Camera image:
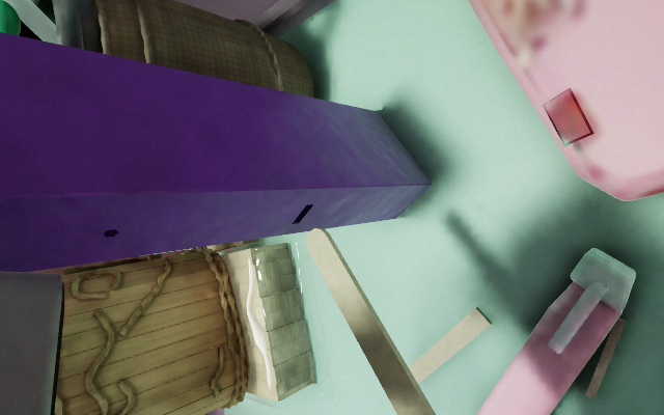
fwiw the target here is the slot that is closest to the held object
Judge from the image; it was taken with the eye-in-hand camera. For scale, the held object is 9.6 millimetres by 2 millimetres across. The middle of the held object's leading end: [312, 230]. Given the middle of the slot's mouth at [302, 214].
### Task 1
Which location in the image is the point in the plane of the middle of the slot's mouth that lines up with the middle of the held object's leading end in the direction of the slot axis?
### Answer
[299, 208]
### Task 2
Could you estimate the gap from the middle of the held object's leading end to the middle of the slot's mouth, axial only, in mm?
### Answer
9.2 mm
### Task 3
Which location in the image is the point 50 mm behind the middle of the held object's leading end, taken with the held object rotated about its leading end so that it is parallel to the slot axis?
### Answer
[395, 381]
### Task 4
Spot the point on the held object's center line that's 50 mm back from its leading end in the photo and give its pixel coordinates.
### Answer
[396, 380]
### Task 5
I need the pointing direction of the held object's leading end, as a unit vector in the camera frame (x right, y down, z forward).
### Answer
[-0.48, -0.78, 0.40]
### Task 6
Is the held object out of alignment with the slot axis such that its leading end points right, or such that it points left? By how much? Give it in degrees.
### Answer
left, 0.6 degrees
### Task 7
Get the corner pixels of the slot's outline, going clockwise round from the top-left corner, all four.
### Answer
[306, 205], [313, 204], [298, 223], [291, 224]
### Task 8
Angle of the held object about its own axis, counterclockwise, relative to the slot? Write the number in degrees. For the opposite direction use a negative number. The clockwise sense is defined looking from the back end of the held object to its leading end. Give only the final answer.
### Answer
-5.4
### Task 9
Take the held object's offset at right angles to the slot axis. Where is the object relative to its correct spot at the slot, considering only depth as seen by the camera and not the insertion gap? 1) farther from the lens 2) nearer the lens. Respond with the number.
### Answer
2
